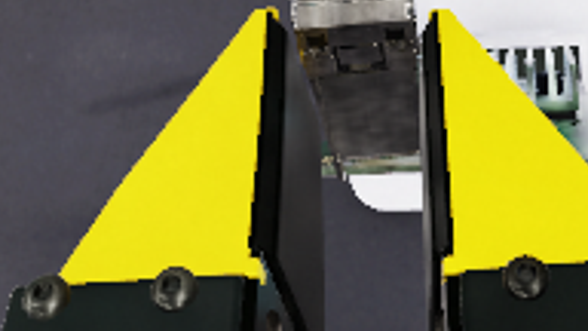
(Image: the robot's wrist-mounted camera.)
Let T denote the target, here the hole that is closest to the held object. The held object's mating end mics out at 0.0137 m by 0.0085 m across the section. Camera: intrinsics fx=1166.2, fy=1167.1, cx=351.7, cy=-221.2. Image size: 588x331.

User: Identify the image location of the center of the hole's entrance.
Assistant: [395, 134]

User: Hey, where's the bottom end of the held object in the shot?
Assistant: [382, 153]

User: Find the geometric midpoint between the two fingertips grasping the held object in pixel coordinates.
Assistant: [358, 56]

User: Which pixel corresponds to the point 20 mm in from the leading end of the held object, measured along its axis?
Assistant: [372, 102]

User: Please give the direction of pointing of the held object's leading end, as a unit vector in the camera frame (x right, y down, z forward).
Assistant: [0.09, 0.60, 0.79]

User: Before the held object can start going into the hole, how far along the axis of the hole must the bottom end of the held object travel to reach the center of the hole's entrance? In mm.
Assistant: Hard to tell when looking along the axis: roughly 7 to 28 mm. A look from the side would settle it.

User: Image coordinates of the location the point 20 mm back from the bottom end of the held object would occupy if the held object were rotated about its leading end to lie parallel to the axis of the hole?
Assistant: [363, 177]

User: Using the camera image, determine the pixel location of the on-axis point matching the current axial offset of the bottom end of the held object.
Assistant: [381, 151]

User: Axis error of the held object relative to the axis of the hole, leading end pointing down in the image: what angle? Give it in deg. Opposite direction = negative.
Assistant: +28

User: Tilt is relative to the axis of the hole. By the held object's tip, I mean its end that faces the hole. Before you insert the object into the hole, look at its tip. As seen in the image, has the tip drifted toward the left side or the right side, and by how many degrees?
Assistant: The left side, 3 degrees

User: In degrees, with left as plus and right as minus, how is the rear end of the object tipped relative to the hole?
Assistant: -3°
